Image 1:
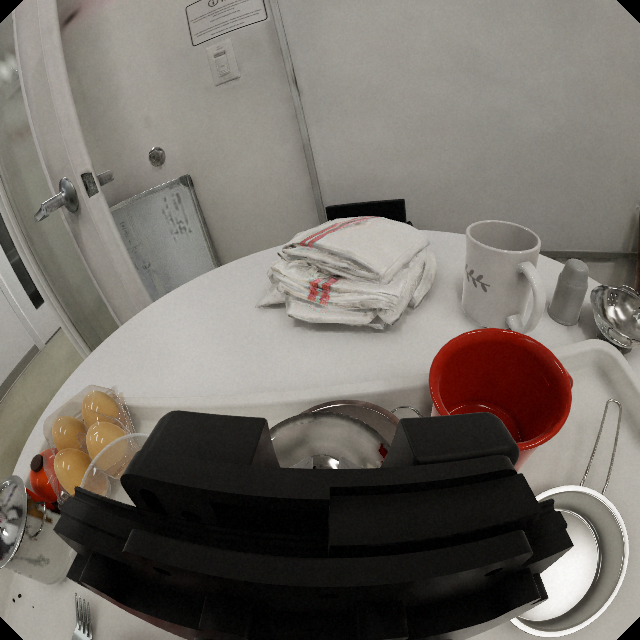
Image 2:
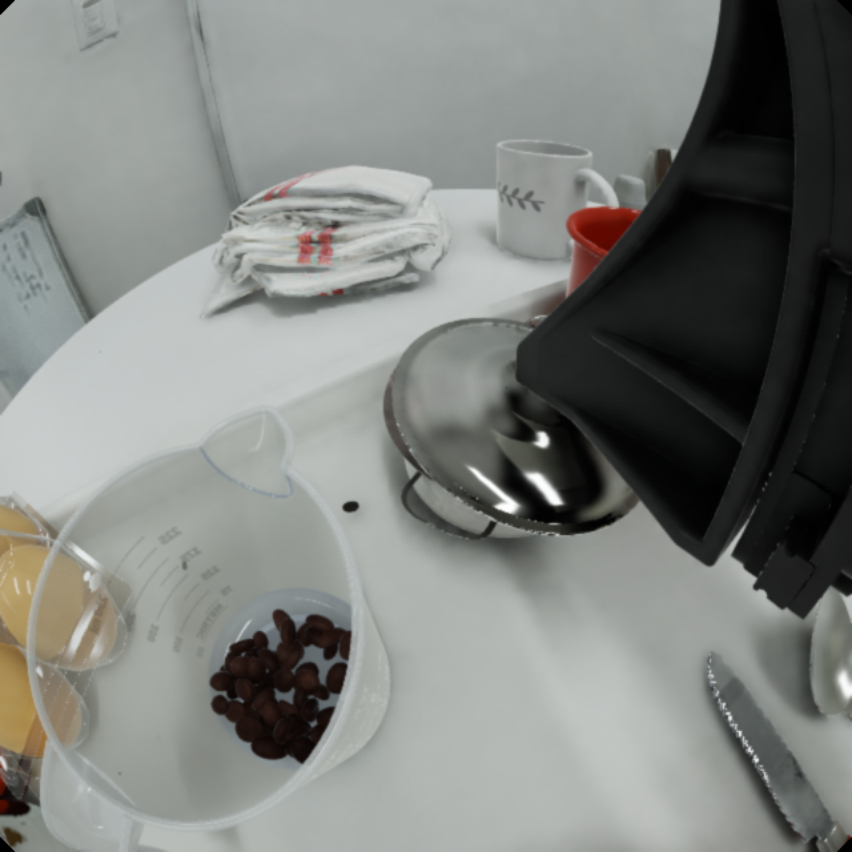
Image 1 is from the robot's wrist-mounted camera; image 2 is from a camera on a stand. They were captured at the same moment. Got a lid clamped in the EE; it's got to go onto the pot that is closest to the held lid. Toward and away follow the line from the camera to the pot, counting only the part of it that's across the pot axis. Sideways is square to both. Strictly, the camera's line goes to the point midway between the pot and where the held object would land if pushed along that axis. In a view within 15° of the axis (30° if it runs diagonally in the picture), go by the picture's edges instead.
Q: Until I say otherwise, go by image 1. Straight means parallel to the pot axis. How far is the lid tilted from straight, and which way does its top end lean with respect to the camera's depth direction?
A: 12 degrees, top end toward the camera
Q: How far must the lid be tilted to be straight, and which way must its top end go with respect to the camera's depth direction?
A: 12 degrees, top end away from the camera
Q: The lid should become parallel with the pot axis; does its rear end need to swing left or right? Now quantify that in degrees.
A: 7° left
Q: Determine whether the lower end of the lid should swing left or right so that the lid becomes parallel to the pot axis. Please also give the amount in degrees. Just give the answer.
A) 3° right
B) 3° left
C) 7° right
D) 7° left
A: C
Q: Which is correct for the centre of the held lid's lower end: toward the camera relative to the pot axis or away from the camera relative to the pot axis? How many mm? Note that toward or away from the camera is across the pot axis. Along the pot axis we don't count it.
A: 16.2 mm toward
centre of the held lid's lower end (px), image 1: [321, 483]
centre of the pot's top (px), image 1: [339, 461]
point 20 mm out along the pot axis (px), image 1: [334, 447]
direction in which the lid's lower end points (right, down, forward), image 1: [0.01, 0.68, 0.73]
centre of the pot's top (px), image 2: [510, 393]
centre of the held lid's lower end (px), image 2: [533, 405]
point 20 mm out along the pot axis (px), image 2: [514, 353]
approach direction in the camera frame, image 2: [0.07, 0.66, 0.74]
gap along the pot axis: 15.2 mm
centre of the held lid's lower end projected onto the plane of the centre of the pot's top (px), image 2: [527, 436]
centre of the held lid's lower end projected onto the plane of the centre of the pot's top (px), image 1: [326, 491]
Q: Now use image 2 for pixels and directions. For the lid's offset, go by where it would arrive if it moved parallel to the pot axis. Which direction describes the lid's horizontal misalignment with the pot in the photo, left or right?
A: Right
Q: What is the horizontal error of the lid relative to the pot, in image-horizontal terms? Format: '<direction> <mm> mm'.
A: right 8.7 mm
